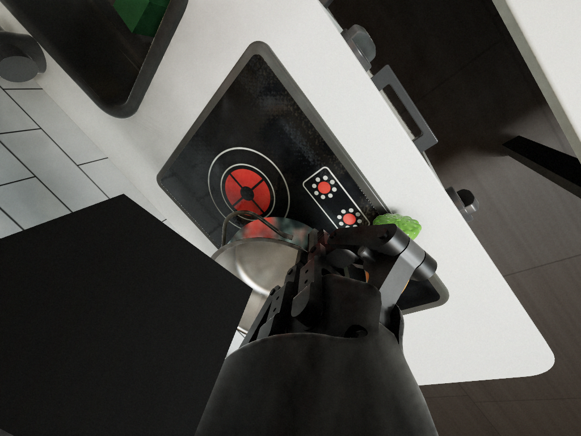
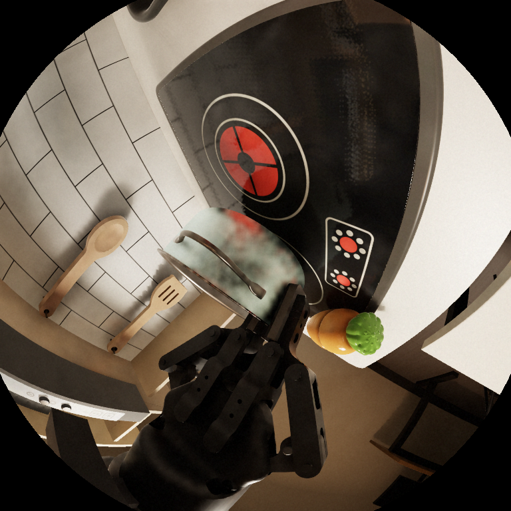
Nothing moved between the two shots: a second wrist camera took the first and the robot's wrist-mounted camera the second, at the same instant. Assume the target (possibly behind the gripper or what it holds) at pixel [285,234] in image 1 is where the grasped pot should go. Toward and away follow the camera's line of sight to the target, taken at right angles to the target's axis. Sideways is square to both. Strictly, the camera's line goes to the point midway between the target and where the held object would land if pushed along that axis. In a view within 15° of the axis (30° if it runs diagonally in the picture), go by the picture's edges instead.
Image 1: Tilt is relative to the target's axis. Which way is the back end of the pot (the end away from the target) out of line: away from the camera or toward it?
Toward it
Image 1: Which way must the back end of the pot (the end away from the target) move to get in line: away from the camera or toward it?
Away from the camera
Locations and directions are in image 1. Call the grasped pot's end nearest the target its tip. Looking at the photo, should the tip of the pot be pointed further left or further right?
It should be pointed further right.
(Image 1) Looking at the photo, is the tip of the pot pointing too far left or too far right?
It's pointing too far left.
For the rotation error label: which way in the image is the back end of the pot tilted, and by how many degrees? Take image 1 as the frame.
Right, 9°
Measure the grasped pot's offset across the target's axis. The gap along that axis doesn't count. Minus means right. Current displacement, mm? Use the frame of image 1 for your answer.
-11.6 mm
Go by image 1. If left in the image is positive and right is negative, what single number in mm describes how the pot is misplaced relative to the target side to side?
-11.6 mm
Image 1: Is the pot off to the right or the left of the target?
It's off to the right.
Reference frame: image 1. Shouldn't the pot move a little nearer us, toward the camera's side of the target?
Yes
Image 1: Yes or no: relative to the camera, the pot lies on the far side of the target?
Yes
